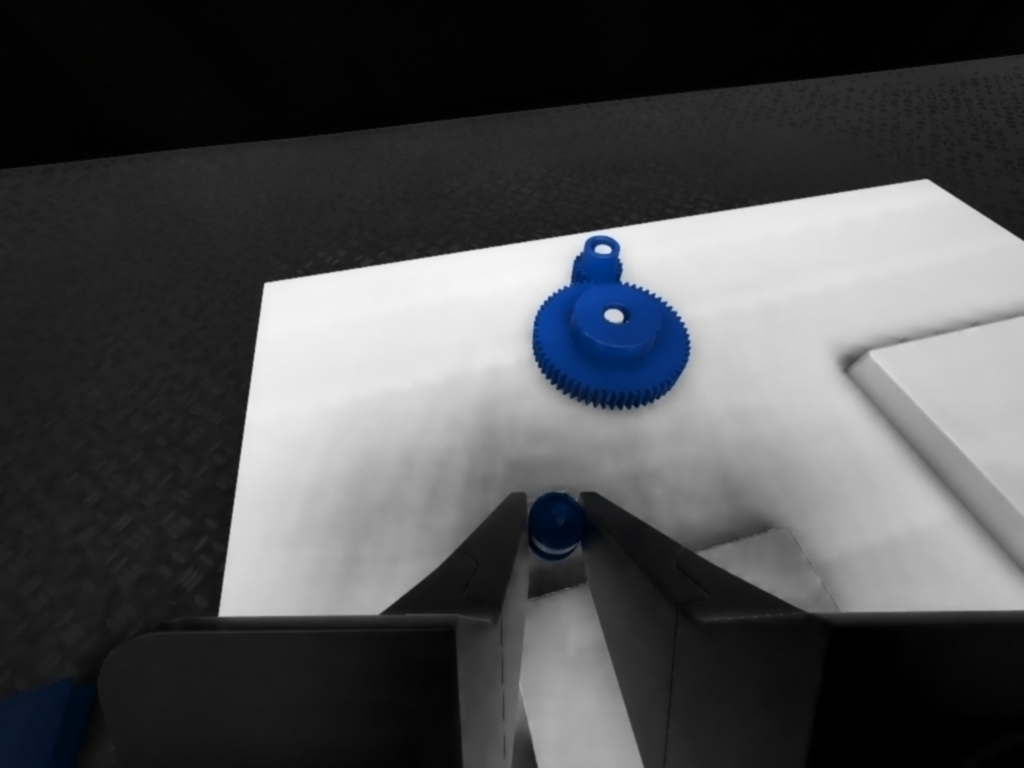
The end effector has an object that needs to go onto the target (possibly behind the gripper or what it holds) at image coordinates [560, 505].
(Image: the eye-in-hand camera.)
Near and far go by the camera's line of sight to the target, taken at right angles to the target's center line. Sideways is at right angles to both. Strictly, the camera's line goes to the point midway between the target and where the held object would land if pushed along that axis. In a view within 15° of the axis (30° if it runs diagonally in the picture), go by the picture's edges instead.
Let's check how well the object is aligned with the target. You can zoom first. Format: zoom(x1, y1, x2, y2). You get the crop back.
zoom(480, 480, 650, 650)
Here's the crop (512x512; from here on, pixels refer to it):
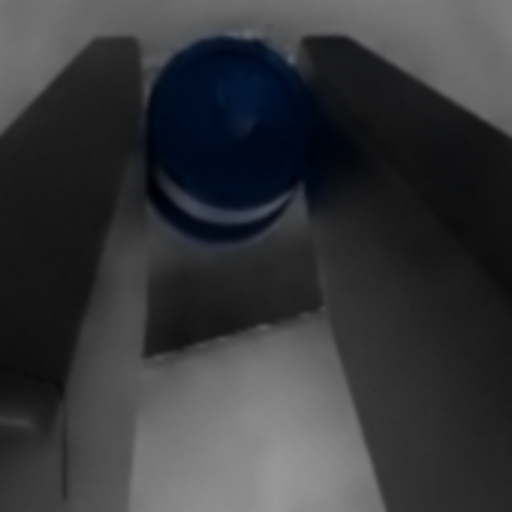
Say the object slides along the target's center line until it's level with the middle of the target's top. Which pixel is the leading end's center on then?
(212, 168)
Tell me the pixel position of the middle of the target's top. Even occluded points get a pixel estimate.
(242, 75)
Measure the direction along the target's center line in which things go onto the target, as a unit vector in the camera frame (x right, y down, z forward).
[0.00, 0.56, 0.83]
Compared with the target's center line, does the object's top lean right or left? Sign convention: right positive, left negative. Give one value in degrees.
+1
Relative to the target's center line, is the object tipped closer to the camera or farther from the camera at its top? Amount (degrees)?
1 degree closer
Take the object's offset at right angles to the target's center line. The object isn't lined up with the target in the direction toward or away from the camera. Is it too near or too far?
Too near
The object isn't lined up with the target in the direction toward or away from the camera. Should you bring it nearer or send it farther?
Farther
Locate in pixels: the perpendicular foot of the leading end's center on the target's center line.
(244, 67)
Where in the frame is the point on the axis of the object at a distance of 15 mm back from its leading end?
(231, 119)
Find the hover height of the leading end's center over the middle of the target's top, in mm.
2.3
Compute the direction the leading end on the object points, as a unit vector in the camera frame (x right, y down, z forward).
[-0.01, 0.54, 0.84]
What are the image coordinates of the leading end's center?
(214, 162)
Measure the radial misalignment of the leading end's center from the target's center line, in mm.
9.1
